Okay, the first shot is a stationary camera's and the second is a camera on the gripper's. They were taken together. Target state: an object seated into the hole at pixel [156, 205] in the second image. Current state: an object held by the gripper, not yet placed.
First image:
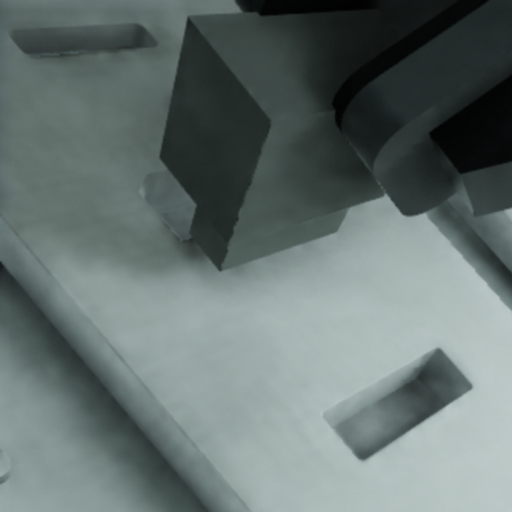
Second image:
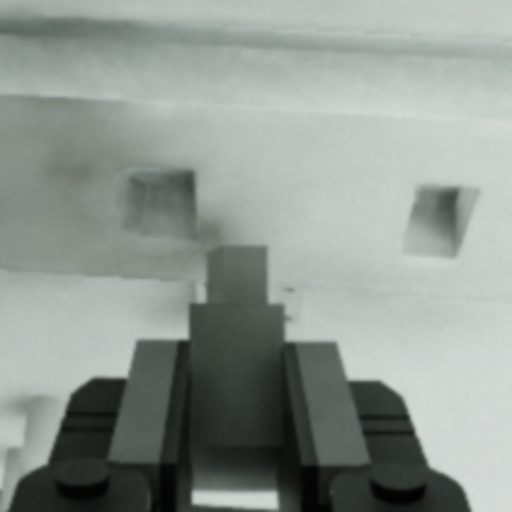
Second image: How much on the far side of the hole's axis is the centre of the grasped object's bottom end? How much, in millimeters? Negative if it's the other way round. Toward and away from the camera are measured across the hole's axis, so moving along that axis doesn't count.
3.5
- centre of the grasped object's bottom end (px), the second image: (237, 272)
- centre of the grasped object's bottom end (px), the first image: (263, 225)
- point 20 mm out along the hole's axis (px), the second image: (140, 346)
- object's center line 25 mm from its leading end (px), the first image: (324, 70)
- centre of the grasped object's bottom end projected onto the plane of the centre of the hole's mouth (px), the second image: (240, 225)
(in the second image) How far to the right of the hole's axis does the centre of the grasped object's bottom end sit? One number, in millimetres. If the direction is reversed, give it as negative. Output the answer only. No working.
11.4
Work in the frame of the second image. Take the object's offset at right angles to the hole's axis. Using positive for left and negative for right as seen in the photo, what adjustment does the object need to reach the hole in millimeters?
+11.4 mm
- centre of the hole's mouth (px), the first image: (227, 190)
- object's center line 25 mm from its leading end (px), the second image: (235, 456)
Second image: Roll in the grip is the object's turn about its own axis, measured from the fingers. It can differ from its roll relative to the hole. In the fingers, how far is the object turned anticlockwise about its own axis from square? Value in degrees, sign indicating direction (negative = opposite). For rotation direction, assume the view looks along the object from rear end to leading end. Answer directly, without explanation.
0
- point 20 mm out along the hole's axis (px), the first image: (258, 70)
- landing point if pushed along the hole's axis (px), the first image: (252, 261)
